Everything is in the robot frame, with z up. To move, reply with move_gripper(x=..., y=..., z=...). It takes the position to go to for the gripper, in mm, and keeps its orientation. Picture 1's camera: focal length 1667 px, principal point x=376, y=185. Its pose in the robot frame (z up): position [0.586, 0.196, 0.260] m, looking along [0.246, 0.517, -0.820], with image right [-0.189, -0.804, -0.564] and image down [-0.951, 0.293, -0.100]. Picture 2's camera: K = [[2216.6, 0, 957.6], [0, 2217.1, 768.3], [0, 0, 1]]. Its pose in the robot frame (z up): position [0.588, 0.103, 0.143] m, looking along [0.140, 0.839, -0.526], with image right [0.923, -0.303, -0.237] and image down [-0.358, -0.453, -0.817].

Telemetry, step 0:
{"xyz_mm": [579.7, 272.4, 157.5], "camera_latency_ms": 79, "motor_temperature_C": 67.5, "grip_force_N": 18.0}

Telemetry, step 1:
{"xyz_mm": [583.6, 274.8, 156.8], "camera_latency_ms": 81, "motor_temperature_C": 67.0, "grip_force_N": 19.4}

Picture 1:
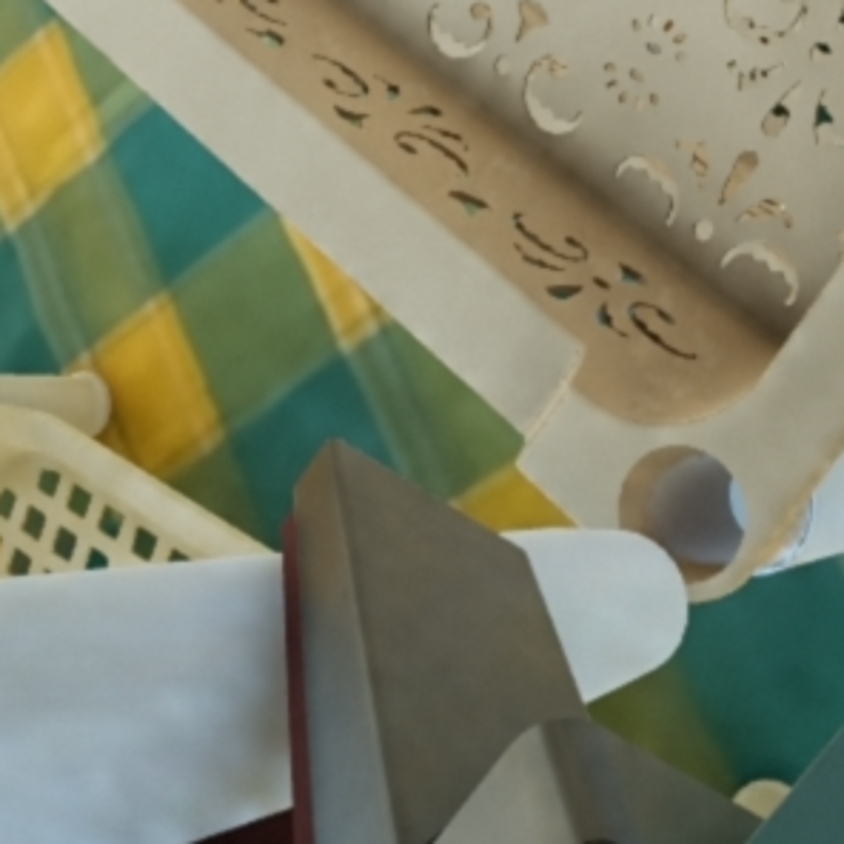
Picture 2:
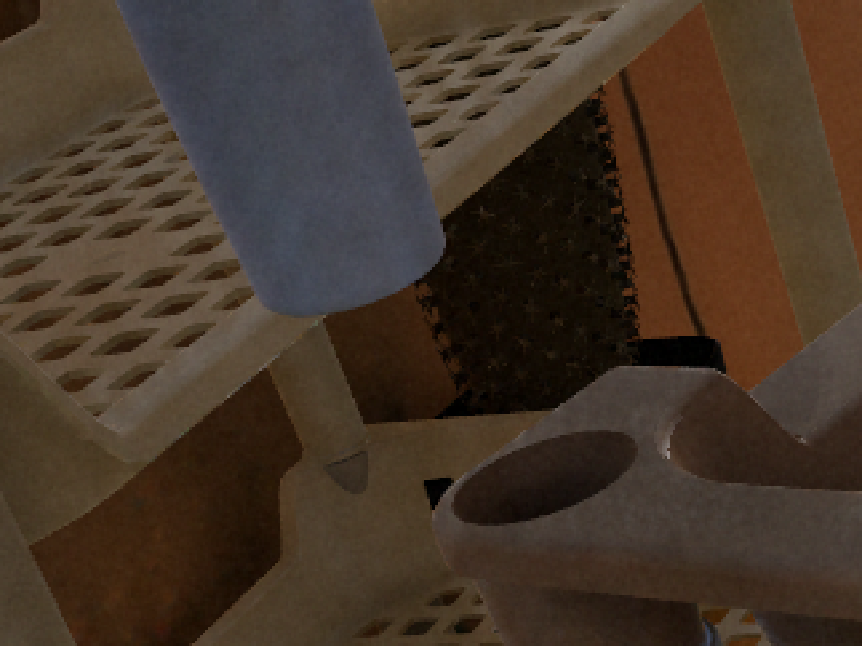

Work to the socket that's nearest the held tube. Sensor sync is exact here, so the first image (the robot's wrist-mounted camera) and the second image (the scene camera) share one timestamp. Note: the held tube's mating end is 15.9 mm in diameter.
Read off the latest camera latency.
81 ms
